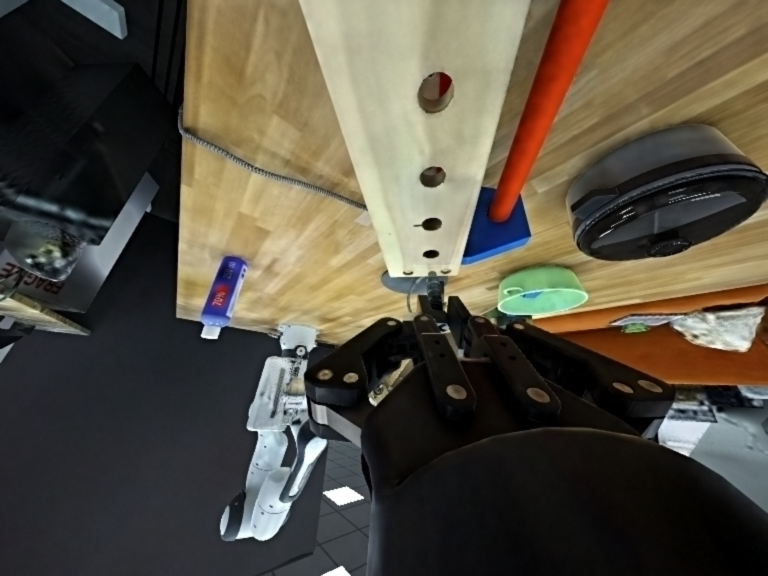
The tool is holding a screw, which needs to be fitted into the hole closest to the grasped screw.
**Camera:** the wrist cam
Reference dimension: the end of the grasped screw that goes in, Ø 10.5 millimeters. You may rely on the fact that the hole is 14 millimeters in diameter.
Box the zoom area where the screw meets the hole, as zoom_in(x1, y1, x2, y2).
zoom_in(390, 230, 490, 330)
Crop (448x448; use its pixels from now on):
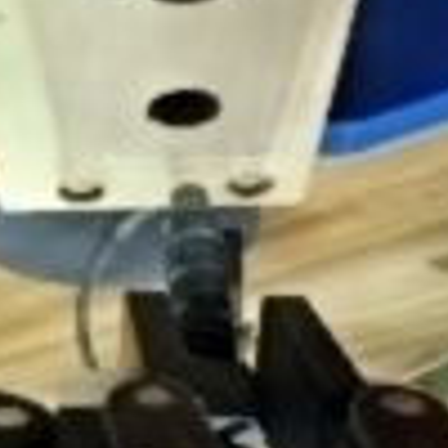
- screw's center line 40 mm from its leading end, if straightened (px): [195, 397]
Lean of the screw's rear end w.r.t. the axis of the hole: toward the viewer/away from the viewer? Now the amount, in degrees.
toward, 12.1°
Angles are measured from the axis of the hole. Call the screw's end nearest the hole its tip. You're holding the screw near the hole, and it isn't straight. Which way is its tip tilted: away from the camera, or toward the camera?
away
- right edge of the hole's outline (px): [221, 107]
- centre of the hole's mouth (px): [184, 109]
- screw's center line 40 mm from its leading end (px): [206, 378]
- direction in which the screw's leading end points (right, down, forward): [0.05, -0.81, 0.58]
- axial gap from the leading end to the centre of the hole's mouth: 16.8 mm
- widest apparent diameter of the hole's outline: 74 px
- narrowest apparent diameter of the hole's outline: 38 px
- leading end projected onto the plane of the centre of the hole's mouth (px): [185, 119]
